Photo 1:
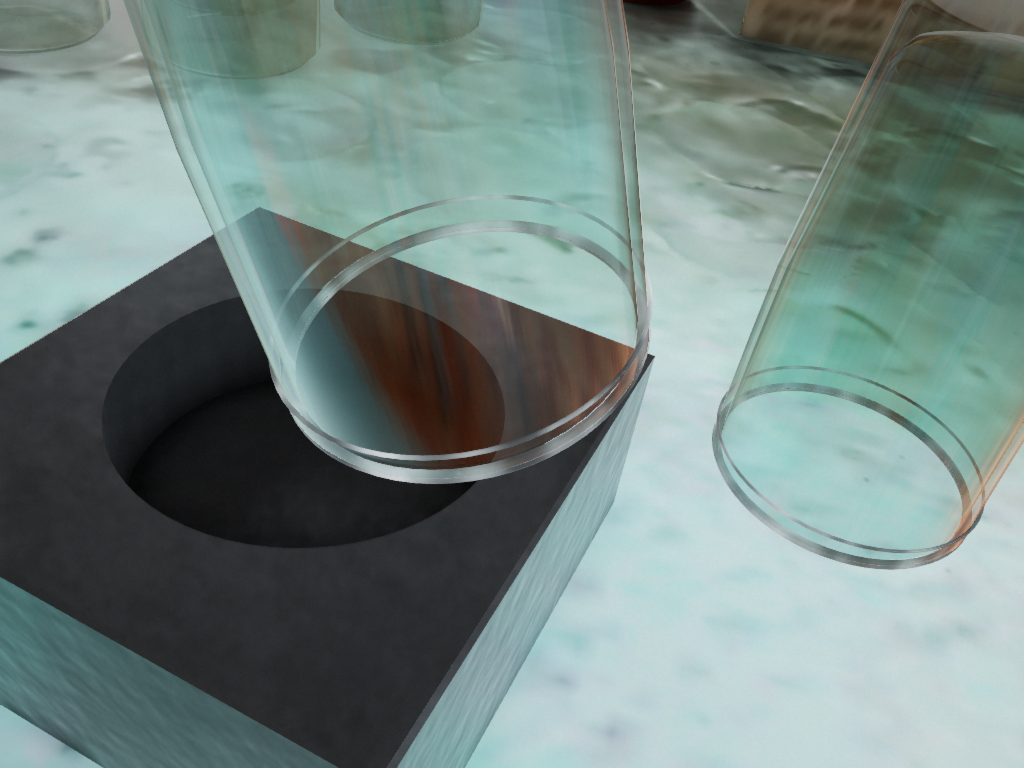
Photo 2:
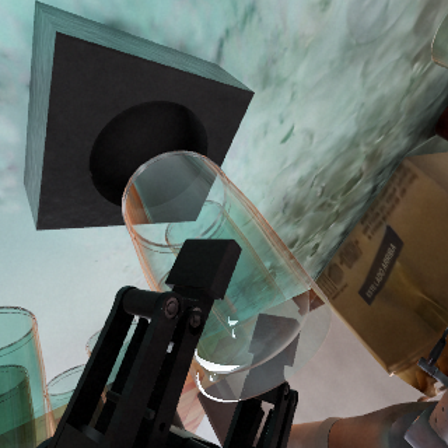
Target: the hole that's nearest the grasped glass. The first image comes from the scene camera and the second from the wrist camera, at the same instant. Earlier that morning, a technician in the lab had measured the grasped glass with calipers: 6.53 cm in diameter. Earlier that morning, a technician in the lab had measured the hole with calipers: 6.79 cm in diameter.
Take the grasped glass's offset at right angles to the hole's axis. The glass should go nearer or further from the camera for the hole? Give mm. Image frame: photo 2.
Nearer, 26.2 mm.
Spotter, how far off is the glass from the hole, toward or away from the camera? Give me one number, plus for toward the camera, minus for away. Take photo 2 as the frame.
-26.2 mm
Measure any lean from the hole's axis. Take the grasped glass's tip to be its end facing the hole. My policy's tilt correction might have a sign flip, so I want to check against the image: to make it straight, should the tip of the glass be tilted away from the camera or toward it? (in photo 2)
The tip should be tilted toward the camera.
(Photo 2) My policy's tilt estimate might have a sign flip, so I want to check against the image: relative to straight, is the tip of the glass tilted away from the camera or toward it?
The tip is tilted away from the camera.
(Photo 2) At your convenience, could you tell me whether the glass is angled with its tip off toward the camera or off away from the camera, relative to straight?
Away
